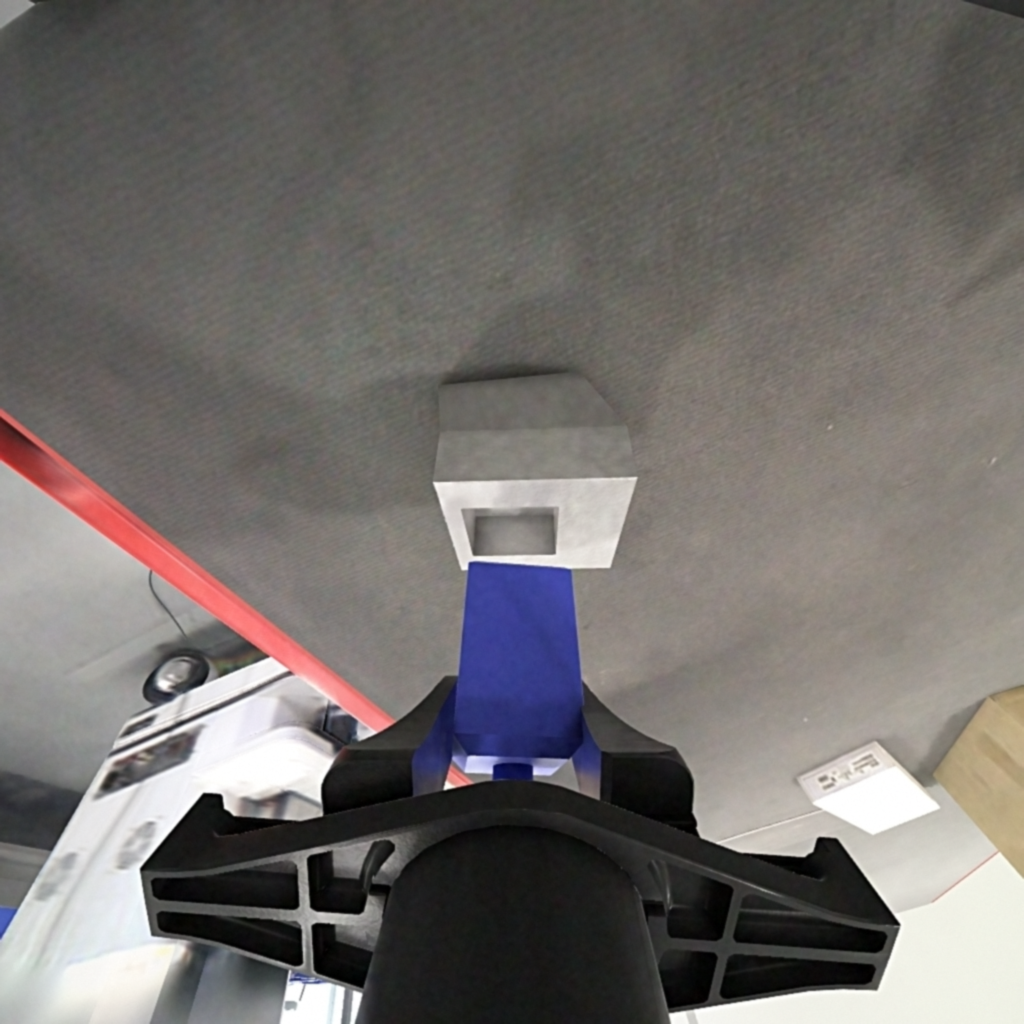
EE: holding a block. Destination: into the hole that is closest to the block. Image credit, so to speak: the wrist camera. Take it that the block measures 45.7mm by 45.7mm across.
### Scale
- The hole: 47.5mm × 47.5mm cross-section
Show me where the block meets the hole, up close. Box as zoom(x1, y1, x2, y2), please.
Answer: zoom(280, 470, 680, 870)
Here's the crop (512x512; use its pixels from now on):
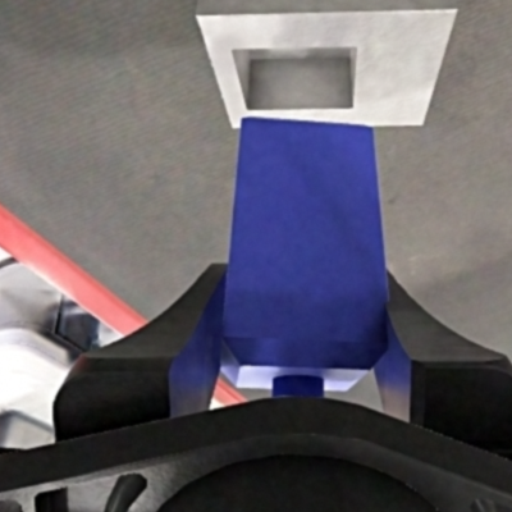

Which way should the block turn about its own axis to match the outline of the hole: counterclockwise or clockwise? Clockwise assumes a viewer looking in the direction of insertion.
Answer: counterclockwise

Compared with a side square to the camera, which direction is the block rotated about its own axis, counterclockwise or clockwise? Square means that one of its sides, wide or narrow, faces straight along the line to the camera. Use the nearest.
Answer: clockwise

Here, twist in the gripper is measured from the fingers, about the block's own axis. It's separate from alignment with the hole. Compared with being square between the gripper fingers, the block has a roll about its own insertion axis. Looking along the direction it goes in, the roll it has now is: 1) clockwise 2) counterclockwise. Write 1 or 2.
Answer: 1
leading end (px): (300, 150)
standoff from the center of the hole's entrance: 31.4 mm

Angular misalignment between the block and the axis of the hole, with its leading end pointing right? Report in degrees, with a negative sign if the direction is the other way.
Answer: 0.1
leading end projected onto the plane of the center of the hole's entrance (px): (300, 79)
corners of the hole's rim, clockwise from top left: (231, 49), (357, 46), (353, 108), (246, 110)
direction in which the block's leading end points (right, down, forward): [0.01, -0.77, 0.64]
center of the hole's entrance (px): (297, 81)
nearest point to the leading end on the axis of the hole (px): (296, 152)
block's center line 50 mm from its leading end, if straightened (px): (299, 292)
